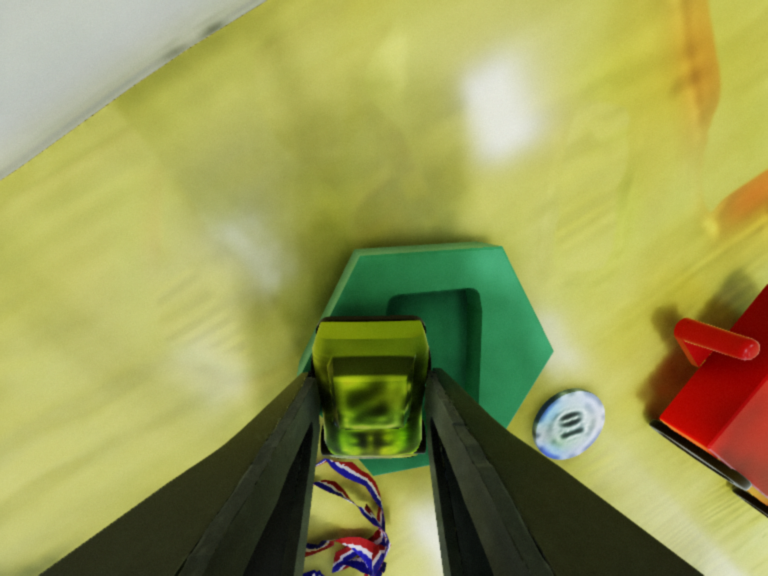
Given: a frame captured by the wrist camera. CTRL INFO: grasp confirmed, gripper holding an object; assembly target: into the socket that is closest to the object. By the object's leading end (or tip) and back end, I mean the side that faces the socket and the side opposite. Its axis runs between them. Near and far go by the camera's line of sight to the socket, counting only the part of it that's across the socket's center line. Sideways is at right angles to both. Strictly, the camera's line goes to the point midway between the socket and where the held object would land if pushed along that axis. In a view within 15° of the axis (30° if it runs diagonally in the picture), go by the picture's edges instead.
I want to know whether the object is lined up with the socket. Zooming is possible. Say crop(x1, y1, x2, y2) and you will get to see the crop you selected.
crop(180, 206, 550, 576)
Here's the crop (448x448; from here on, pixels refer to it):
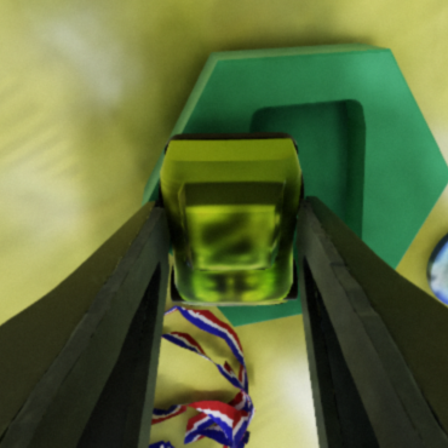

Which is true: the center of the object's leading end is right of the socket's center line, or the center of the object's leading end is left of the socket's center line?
left

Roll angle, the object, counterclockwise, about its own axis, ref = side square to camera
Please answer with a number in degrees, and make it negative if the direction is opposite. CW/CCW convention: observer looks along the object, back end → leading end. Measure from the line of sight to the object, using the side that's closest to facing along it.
2

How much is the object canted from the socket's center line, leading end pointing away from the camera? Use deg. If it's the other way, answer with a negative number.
-5

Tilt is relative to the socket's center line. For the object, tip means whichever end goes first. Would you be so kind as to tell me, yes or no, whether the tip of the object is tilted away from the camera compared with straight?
No

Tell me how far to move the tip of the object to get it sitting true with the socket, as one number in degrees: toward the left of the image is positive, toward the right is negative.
13°

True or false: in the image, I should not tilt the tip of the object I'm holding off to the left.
False

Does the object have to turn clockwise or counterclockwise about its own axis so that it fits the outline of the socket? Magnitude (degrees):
1° counterclockwise
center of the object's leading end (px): (233, 221)
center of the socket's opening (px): (308, 196)
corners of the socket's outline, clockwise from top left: (246, 108), (367, 97), (360, 269), (253, 288)
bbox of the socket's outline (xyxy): [246, 97, 367, 288]
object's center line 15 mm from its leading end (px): (232, 265)
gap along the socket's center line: 8.0 mm
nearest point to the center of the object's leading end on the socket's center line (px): (318, 209)
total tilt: 14°
